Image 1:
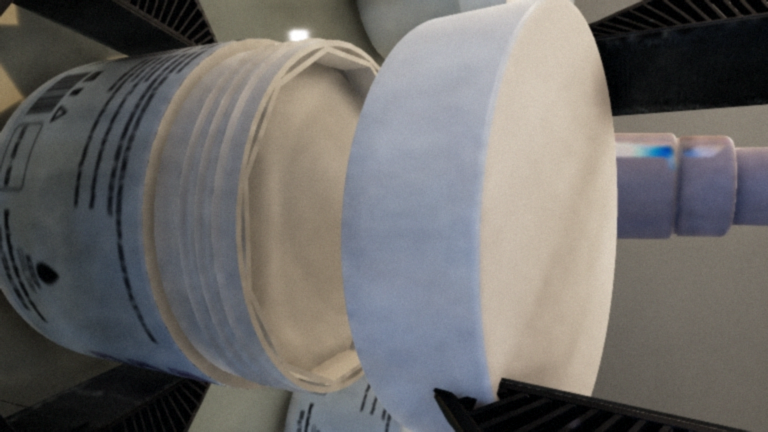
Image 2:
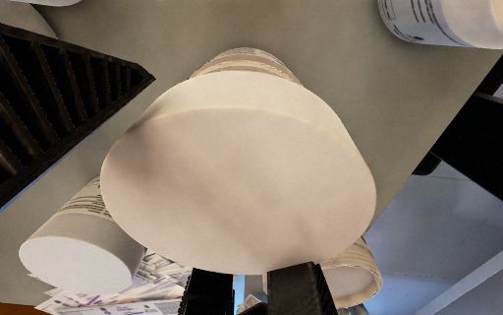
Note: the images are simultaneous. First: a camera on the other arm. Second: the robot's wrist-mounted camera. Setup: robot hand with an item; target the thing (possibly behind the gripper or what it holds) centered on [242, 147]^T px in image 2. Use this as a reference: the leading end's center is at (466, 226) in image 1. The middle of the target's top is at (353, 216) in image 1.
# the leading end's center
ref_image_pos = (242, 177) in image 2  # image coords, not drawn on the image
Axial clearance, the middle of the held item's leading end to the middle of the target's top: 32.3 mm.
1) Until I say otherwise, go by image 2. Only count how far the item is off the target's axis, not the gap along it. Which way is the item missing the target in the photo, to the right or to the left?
It's missing it to the right.

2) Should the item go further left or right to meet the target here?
left

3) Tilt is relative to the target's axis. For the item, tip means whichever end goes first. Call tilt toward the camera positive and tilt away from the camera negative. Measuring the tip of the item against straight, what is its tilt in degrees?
+8°

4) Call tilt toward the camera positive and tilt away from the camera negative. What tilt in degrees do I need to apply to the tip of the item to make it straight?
-8°

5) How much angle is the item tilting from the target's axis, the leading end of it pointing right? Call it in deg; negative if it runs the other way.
1

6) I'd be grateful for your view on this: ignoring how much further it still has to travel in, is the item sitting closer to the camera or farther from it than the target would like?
closer

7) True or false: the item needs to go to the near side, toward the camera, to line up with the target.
False
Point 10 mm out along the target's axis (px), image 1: (385, 218)
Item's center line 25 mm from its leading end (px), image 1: (566, 231)
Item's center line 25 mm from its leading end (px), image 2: (238, 222)
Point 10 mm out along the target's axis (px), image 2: (241, 155)
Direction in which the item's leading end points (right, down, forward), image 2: [0.04, -0.64, 0.77]
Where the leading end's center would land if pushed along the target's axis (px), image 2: (245, 145)
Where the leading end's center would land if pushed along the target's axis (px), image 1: (355, 222)
